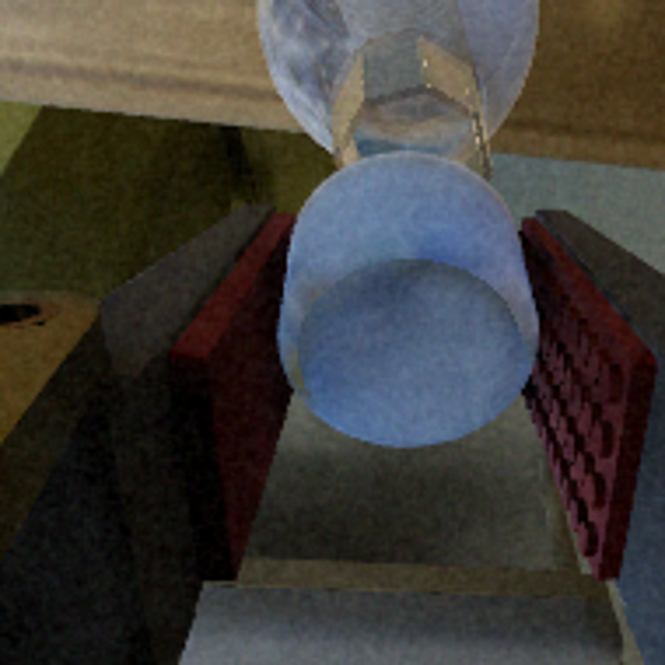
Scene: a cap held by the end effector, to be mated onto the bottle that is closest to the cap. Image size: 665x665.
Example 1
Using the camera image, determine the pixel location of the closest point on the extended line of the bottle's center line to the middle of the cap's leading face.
(423, 262)
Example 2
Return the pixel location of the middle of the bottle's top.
(414, 166)
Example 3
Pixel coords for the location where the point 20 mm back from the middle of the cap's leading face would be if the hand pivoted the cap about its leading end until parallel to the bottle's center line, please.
(411, 359)
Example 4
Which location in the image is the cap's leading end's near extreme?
(395, 148)
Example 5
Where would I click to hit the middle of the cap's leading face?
(405, 262)
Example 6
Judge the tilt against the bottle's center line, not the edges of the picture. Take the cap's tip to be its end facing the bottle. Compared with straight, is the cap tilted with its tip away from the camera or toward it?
It's tilted with its tip away from the camera.
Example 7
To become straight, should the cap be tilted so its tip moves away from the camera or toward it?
It should be tilted so its tip moves toward the camera.
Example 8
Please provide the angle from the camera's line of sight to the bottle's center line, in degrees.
29 degrees
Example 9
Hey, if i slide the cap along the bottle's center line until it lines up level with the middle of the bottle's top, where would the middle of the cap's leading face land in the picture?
(399, 165)
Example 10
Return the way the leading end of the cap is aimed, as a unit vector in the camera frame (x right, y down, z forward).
[-0.04, -0.68, 0.73]
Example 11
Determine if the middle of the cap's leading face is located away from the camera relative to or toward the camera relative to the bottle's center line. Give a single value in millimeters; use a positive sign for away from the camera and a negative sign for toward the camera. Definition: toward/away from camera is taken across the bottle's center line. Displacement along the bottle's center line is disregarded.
0
